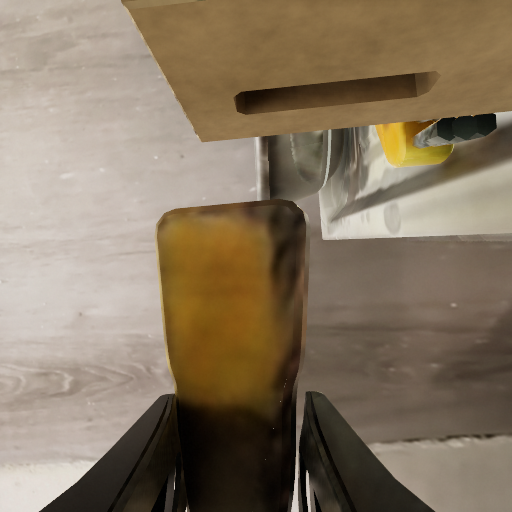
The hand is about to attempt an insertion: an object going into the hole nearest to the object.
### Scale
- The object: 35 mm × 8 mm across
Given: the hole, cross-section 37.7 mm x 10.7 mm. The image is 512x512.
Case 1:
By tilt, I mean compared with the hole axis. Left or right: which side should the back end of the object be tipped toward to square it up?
Right

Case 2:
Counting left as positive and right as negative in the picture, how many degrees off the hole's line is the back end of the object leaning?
2°

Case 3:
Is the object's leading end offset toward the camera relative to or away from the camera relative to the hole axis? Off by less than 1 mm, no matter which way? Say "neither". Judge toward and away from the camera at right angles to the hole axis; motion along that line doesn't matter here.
Away

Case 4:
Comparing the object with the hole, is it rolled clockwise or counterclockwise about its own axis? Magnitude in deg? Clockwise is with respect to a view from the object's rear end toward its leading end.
Counterclockwise, 14°

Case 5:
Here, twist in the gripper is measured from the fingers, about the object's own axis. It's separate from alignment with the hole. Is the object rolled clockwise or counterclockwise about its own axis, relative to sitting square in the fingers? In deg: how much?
Counterclockwise, 18°
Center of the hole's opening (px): [333, 94]
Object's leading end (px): [228, 205]
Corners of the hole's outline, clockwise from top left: [232, 92], [445, 69], [425, 96], [238, 115]
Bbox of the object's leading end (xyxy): [161, 195, 299, 213]
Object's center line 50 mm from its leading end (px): [237, 436]
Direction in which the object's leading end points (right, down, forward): [-0.04, -1.00, 0.07]
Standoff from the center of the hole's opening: 16 mm
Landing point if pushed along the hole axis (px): [223, 133]
